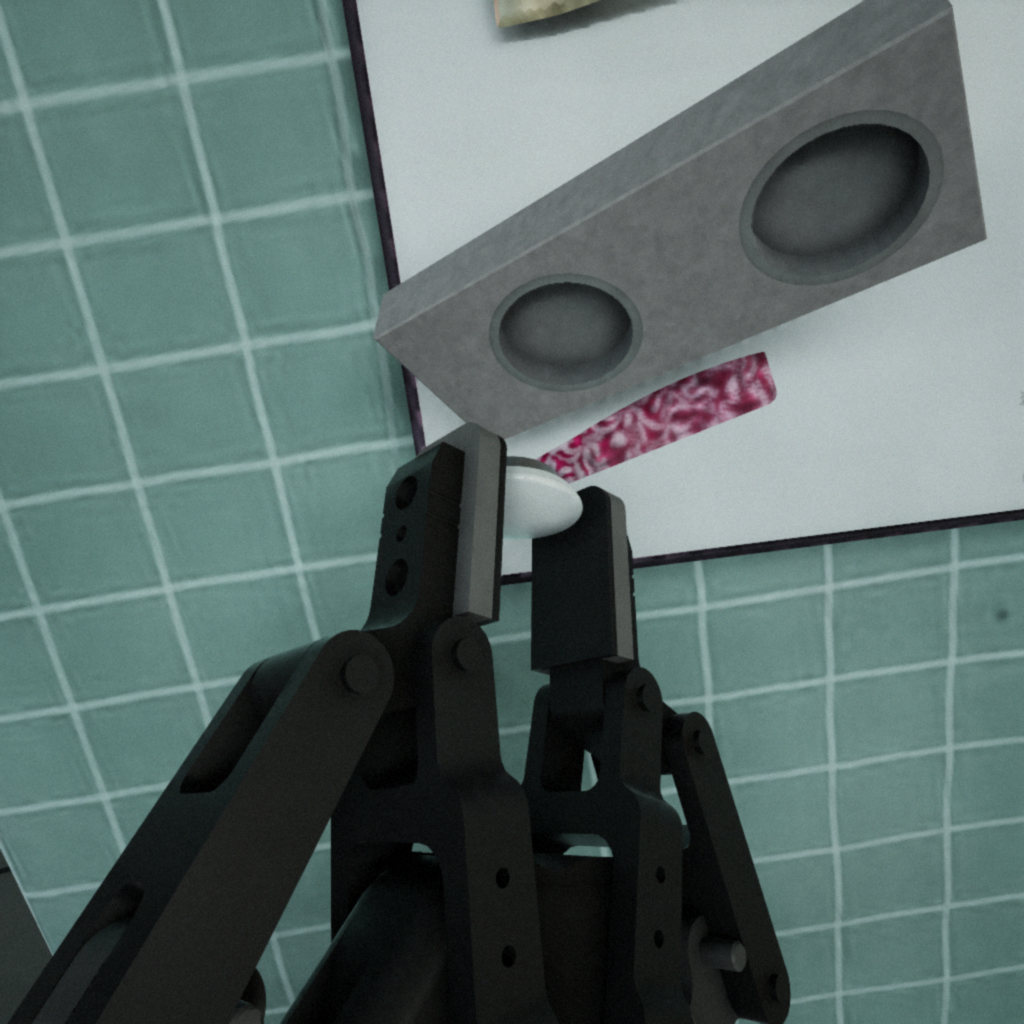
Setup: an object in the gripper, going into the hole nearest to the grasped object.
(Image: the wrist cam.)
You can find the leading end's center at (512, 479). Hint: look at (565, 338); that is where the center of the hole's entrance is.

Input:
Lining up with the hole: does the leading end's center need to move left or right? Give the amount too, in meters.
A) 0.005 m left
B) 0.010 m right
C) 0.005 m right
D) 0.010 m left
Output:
B

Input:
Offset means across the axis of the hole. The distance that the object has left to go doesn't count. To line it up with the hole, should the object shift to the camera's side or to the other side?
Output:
the camera's side

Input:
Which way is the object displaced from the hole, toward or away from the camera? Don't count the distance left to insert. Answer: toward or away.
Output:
away

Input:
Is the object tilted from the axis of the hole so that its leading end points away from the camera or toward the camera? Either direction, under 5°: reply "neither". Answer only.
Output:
toward

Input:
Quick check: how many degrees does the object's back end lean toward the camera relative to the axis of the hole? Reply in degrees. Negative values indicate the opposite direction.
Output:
-8

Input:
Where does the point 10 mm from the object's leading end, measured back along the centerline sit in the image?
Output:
(511, 521)

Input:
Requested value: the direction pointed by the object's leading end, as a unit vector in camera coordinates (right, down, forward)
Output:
[0.02, -0.90, 0.43]

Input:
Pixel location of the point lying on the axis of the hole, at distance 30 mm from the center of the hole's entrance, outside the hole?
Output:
(564, 439)

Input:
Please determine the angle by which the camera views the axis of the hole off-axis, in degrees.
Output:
42°

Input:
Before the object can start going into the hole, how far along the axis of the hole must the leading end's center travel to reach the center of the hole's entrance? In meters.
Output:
0.033 m

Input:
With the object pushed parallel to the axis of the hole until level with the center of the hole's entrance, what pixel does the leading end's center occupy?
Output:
(519, 369)

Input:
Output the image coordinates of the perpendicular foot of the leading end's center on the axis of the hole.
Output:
(564, 450)

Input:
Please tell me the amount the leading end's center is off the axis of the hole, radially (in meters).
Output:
0.015 m
